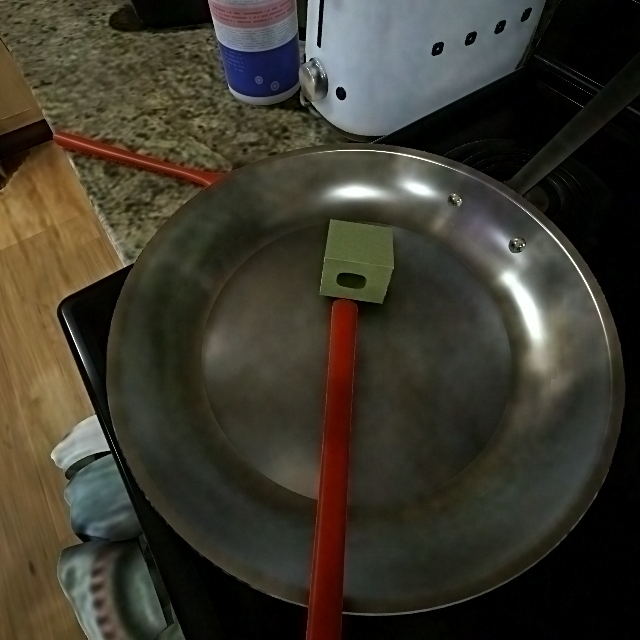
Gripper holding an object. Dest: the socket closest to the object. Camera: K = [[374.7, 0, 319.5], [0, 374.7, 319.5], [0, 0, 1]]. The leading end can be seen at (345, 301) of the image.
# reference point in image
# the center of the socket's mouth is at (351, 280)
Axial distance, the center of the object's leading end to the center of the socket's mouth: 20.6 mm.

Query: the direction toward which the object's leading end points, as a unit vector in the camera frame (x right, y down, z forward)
[0.09, -0.78, 0.62]
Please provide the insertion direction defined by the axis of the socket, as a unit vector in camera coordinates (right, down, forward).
[0.10, -0.73, 0.68]
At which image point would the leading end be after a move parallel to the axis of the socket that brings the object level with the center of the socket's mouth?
(346, 281)
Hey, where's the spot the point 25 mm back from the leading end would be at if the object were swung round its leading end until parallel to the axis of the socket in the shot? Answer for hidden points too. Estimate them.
(343, 329)
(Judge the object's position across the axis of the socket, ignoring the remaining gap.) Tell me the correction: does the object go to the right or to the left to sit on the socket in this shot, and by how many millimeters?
To the right, 3 millimeters
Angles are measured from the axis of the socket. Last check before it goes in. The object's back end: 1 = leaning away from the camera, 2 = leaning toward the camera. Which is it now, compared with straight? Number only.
1
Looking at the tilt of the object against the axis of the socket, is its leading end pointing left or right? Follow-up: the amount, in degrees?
left, 1°
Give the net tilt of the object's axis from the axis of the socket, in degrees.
4°
